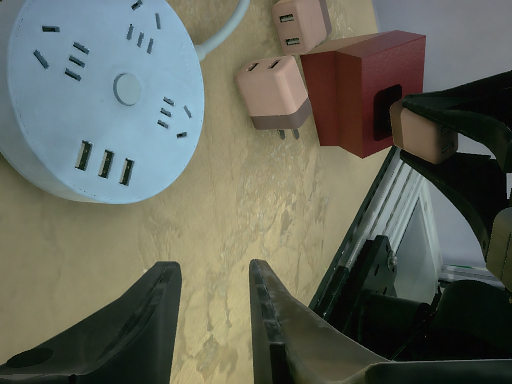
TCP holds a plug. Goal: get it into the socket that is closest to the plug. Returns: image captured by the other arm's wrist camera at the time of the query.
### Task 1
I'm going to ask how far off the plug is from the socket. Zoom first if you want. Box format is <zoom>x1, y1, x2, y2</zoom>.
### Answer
<zoom>360, 60, 470, 170</zoom>
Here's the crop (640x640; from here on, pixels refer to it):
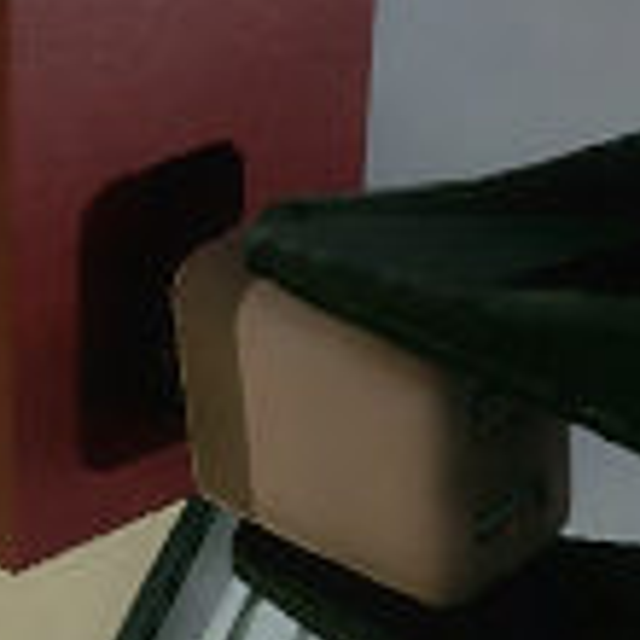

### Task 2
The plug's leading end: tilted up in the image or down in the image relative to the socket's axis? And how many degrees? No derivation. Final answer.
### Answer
up, 1 degree

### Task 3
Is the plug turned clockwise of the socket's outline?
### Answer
No.

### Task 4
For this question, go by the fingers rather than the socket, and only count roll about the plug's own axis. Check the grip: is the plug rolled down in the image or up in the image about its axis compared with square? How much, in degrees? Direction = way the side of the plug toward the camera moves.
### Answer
down, 10 degrees
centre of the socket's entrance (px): x=160, y=310
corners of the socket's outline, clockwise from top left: x=78, y=193, x=246, y=128, x=236, y=417, x=78, y=486
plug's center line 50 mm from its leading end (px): x=437, y=426
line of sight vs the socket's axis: 49 degrees
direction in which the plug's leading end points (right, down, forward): [-0.49, -0.44, 0.76]
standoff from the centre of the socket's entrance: 1 mm
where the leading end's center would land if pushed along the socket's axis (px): x=160, y=308
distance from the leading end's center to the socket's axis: 0 mm
